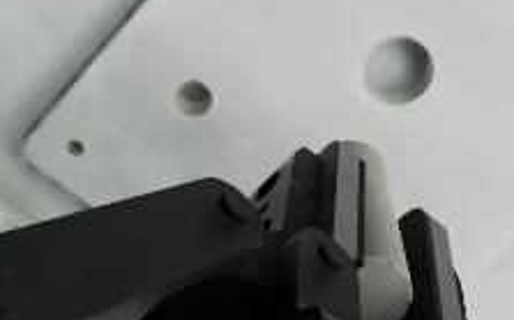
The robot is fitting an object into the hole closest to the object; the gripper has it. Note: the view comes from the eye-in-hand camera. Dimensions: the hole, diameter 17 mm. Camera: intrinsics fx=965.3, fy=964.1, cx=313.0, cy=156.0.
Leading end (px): x=348, y=173
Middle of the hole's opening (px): x=397, y=71
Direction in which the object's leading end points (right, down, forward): [-0.03, -0.42, 0.91]
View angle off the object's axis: 26°
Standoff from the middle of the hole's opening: 29 mm
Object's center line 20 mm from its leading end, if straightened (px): x=356, y=216
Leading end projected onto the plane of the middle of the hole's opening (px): x=339, y=123
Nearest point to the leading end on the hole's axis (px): x=413, y=116
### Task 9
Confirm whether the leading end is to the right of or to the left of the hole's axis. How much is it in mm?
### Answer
16 mm left
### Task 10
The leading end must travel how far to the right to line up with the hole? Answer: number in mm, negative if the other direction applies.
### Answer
16
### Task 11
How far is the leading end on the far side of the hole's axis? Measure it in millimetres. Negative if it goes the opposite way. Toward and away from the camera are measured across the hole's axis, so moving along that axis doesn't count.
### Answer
9
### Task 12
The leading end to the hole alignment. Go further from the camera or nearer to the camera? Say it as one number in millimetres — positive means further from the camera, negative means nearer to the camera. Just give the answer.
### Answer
-9
